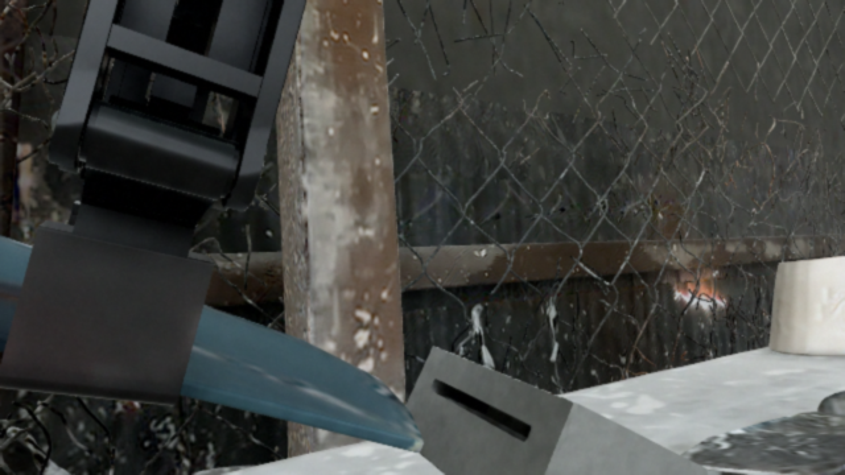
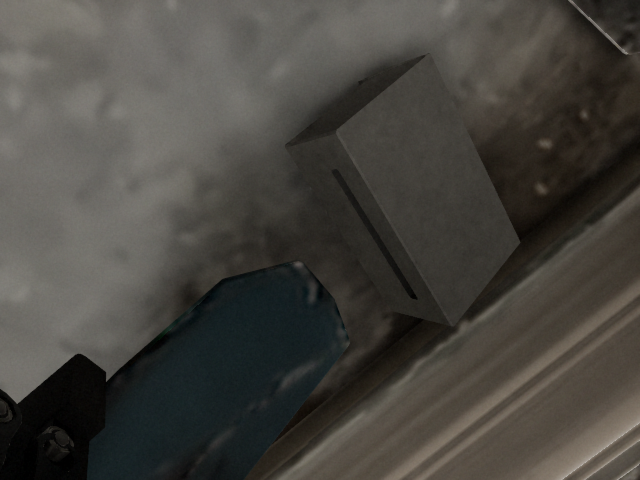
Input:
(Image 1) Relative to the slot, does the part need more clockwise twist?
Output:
No.
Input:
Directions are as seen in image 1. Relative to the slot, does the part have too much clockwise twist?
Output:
Yes.
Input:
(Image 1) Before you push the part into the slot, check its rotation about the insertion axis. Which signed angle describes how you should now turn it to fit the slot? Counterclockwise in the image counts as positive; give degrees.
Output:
+10°
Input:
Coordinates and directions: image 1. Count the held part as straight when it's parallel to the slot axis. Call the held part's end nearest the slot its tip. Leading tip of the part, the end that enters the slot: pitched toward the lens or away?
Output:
Away
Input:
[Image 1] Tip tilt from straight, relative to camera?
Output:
2° away from the camera.
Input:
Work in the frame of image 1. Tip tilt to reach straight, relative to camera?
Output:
2° toward the camera.
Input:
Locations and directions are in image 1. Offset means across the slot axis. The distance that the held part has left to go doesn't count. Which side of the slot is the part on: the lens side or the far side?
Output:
the lens side
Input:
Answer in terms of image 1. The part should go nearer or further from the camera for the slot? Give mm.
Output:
Further, 2.1 mm.
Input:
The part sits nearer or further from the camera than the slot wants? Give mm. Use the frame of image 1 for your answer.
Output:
Nearer, 2.1 mm.
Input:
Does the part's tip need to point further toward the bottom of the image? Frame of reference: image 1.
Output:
Yes
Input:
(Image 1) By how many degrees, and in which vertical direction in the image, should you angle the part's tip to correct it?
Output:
5° down
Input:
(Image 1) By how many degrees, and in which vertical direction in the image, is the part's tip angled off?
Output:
5° up
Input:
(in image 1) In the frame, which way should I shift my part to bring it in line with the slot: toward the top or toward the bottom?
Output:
top
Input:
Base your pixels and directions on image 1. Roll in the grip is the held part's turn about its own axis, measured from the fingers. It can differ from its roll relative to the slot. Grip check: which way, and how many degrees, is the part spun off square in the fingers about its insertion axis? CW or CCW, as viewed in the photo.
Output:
CW 6°
